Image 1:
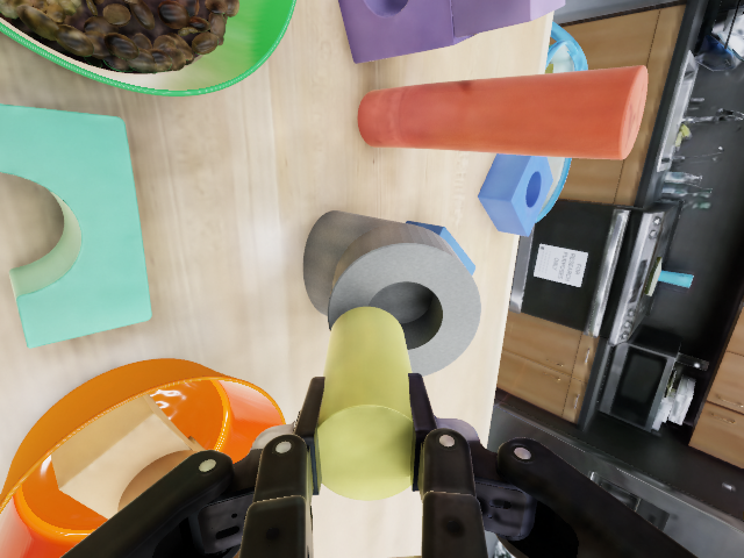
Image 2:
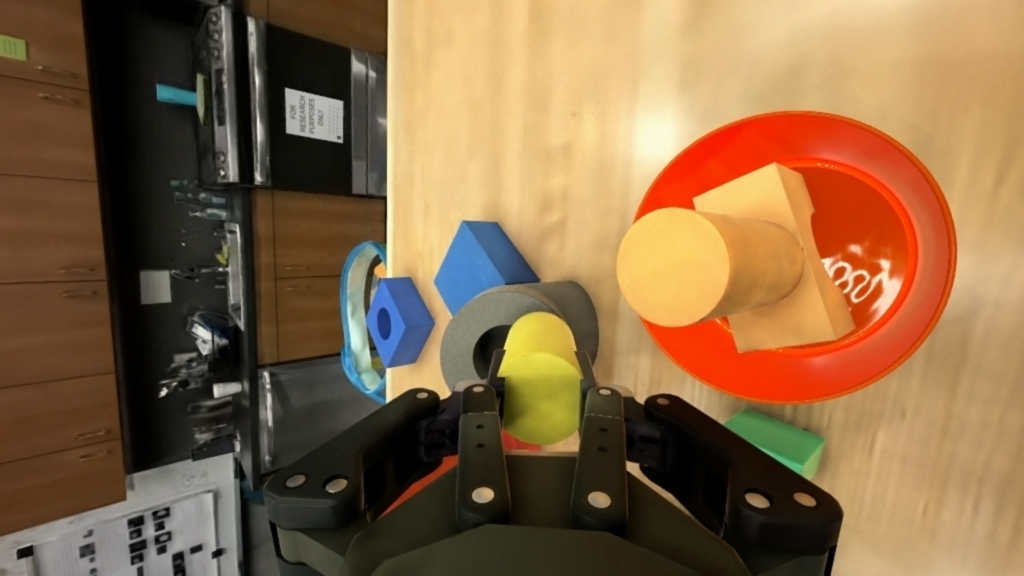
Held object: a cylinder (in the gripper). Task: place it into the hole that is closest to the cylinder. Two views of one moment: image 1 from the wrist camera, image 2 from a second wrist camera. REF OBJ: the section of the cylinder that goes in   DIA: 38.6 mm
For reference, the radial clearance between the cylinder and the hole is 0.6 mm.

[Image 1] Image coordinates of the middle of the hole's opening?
(404, 317)
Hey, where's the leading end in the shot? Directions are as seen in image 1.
(367, 340)
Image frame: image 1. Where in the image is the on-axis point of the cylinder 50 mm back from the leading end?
(367, 405)
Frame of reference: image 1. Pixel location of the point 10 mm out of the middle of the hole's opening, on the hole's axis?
(406, 327)
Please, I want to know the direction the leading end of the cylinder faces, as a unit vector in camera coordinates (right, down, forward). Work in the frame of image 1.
[-0.01, -0.34, 0.94]
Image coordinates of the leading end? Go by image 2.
(540, 345)
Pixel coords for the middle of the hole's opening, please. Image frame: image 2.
(506, 358)
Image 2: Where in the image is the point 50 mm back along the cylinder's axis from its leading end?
(540, 376)
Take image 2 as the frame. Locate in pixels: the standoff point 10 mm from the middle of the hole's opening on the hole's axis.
(505, 363)
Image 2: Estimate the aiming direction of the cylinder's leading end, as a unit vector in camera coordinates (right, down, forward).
[0.07, -0.15, 0.99]
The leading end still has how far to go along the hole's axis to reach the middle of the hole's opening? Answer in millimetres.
6 mm
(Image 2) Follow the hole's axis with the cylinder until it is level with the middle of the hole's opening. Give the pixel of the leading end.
(540, 342)
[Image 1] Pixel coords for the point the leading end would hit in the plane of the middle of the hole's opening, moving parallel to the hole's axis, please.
(367, 334)
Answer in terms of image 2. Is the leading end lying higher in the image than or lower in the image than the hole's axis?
higher
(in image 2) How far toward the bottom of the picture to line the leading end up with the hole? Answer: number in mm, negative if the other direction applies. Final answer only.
+10
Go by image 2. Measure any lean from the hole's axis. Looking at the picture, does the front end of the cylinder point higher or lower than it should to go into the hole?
higher
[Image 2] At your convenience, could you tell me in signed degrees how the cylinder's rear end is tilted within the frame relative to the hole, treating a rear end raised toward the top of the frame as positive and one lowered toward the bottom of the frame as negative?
-3°
